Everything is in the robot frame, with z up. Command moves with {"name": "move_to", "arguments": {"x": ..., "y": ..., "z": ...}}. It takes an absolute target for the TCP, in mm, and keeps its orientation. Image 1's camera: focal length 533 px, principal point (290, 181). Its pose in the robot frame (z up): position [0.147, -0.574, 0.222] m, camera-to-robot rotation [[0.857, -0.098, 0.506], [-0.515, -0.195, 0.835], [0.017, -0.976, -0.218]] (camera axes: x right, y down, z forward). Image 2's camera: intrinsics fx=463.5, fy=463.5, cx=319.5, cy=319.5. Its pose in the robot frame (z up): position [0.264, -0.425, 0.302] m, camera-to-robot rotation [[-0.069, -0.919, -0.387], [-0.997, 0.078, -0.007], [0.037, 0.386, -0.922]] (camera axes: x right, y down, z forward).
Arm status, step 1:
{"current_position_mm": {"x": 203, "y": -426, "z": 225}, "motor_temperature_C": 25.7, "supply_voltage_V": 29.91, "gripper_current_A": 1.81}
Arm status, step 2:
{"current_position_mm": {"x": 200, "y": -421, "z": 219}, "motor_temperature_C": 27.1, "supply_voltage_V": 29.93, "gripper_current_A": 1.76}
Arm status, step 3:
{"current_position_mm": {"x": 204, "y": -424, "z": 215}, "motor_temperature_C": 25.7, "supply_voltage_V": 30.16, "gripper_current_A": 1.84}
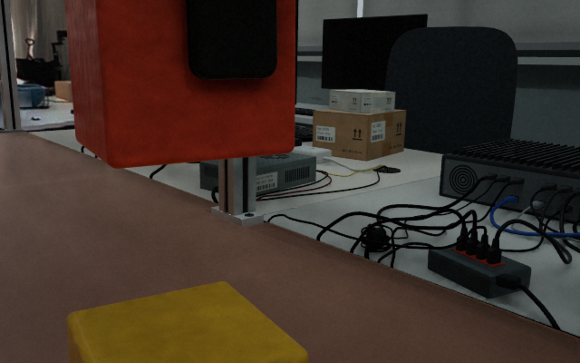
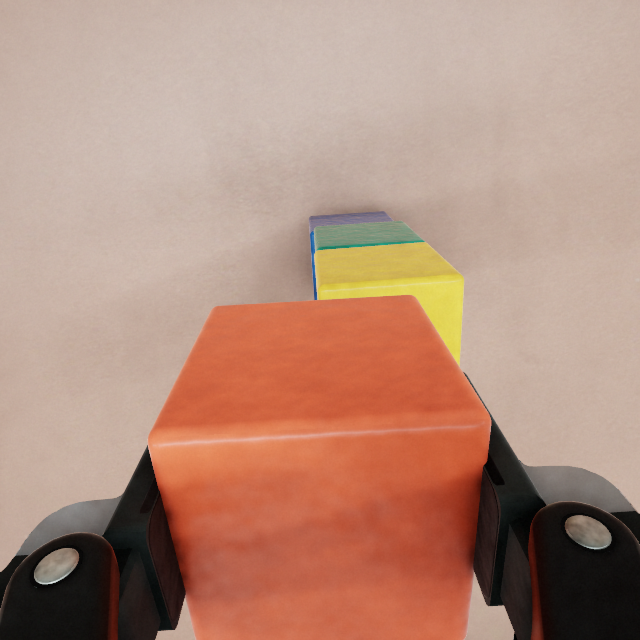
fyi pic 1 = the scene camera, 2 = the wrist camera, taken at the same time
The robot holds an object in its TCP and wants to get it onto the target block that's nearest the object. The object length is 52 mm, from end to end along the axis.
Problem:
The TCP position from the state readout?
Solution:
{"x": 204, "y": -424, "z": 215}

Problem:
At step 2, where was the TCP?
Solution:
{"x": 200, "y": -421, "z": 219}

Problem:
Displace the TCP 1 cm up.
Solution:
{"name": "move_to", "arguments": {"x": 204, "y": -424, "z": 225}}
